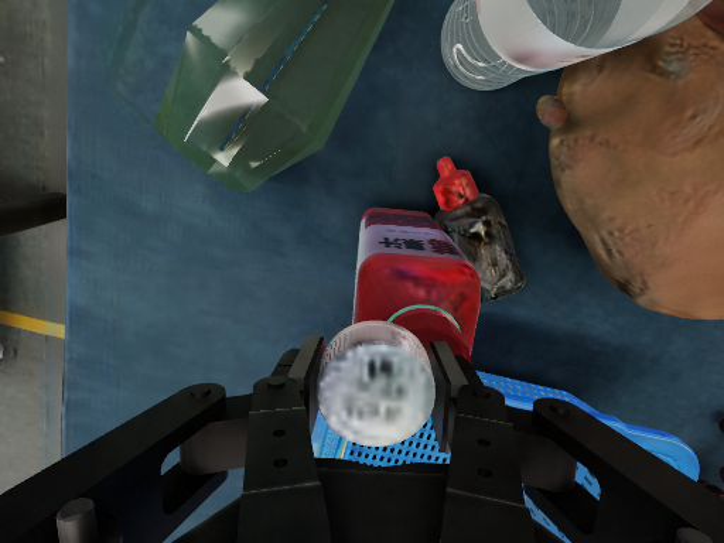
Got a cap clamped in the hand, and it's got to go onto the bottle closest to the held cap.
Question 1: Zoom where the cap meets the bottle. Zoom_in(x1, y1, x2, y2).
zoom_in(220, 190, 550, 520)
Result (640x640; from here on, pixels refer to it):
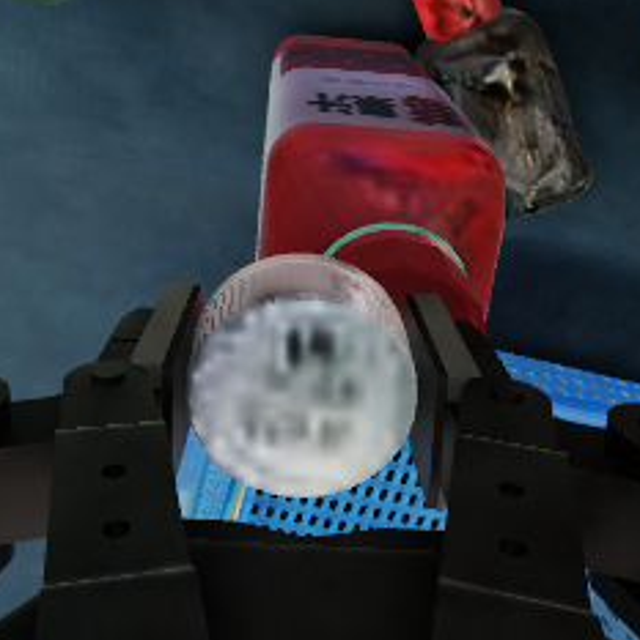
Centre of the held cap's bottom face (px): (299,352)
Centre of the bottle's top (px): (400,344)
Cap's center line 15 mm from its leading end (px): (301,396)
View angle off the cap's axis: 29 degrees
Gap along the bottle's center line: 5.8 mm
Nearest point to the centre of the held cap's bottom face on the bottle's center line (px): (405,361)
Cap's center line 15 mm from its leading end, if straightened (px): (301,401)
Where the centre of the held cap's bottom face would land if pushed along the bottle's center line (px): (299,335)
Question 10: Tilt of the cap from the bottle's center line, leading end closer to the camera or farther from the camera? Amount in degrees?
Farther, 4 degrees
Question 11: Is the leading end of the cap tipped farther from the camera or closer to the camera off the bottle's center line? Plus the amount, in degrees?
Farther, 4 degrees
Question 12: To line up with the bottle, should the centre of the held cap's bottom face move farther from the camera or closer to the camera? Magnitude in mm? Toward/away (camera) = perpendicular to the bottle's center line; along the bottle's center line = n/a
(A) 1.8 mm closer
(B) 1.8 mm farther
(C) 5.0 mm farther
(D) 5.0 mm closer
C
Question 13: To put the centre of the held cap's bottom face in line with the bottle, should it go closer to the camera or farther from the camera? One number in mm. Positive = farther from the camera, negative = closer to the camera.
5.0
